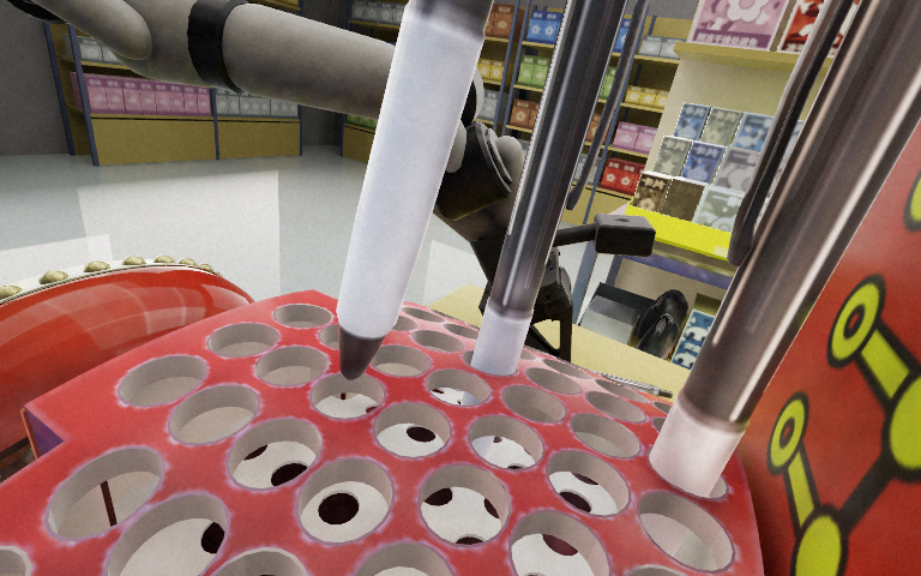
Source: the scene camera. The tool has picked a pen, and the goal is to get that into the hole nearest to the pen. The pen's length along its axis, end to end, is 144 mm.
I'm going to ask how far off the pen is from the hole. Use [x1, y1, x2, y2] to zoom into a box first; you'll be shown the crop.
[190, 190, 500, 500]
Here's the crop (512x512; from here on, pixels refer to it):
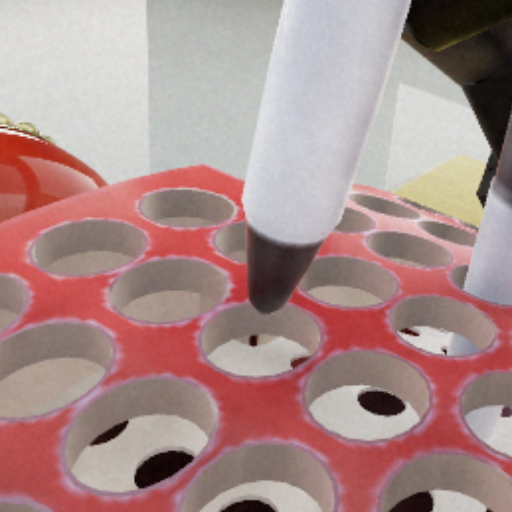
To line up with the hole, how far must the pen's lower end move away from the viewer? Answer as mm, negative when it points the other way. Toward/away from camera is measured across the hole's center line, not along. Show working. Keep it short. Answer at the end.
Bottom at (265, 307), hole at (262, 338)
Gap along the axis ≈ 4.4 mm
Pushed straight in, it lands at (263, 339)
Its miss has a component of 1.2 px toward the viewer
Scale that way ≈ 5.82 px/mm
Offset = 1.2 / 5.82 = 0.2 mm
Answer: 0.2
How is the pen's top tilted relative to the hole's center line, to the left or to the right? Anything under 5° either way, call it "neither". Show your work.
Bottom at (265, 307)
30 mm back along its center line: (332, 57)
If it were straight, that would be at (282, 44)
The difference has a component of 49.7 px to the right
At about 11.0 px/mm, that's 49.7 / 11.0 = 4.5 mm
Its top leans asin(4.5 / 30) = 9° that way, so its bottom points to the left
Answer: right
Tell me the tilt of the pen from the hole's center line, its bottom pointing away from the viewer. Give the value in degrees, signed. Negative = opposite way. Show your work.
If it were straight, the pen would be seen about 53° from end-on
It's seen about 51° from end-on
Its top leans 53 - 51 = 2° toward the viewer, so its bottom points away from the viewer
Answer: 2
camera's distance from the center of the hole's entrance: 8.7 cm
